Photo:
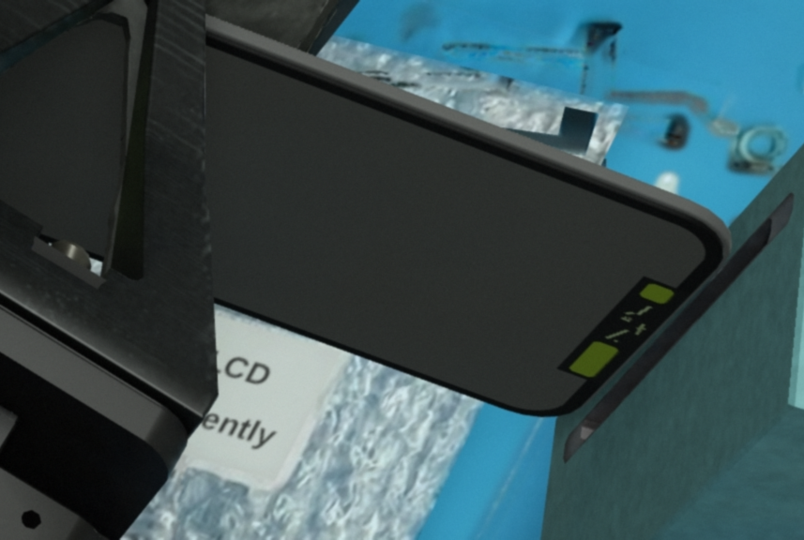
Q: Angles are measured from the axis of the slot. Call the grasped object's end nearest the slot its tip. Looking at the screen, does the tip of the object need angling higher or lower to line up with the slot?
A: Higher

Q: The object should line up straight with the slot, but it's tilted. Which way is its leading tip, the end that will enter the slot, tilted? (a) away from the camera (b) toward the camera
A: b

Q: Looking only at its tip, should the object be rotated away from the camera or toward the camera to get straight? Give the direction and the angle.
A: Away from the camera, 2°

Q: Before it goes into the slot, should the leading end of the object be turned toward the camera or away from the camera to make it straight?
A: away
